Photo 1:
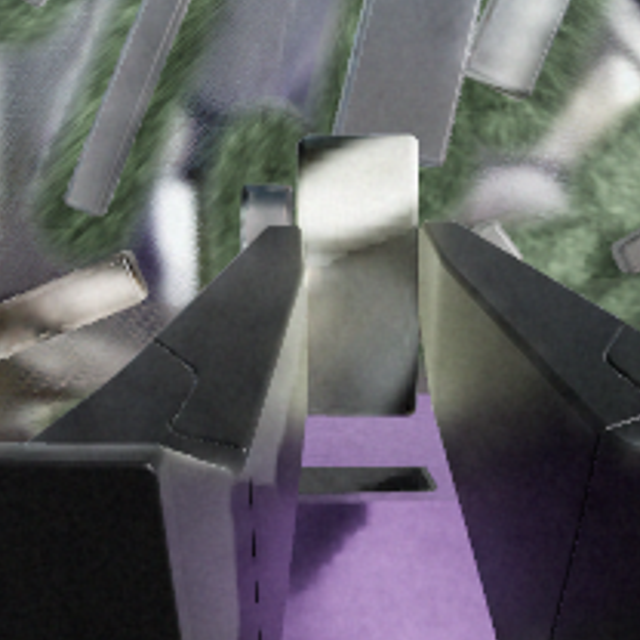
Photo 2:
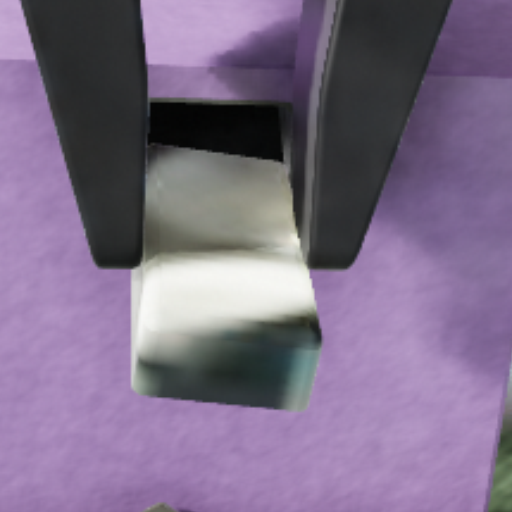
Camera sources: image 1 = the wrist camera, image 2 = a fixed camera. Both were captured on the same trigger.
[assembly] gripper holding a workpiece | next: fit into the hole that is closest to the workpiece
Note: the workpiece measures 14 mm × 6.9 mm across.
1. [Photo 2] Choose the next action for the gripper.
Swing the workpiece's tail end 5° away from the camera, pivoting on its leading end. Roll it 8° counterclockwise, as seen from its tail end. Shift the workpiece 1 mm away from the camera. Then guide it straight in.

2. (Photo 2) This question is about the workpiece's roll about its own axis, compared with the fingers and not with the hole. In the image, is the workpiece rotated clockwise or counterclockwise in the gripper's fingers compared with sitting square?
clockwise
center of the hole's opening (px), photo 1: (358,479)
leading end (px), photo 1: (359,410)
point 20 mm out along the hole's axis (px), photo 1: (361,321)
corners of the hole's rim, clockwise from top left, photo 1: (288,468), (419,467), (432,490), (290,492)
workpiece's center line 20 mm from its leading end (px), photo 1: (358,247)
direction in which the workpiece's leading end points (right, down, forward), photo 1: [0.02, 0.99, 0.11]
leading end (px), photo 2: (210,181)
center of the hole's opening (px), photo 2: (205,148)
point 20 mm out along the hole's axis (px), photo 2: (208,255)
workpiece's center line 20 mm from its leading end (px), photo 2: (221,283)
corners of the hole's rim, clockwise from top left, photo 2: (120,100), (294,106), (287,193), (118,189)
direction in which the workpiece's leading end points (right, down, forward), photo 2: [-0.17, -0.39, 0.91]
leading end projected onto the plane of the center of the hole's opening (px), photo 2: (209,135)
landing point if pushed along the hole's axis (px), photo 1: (357,483)
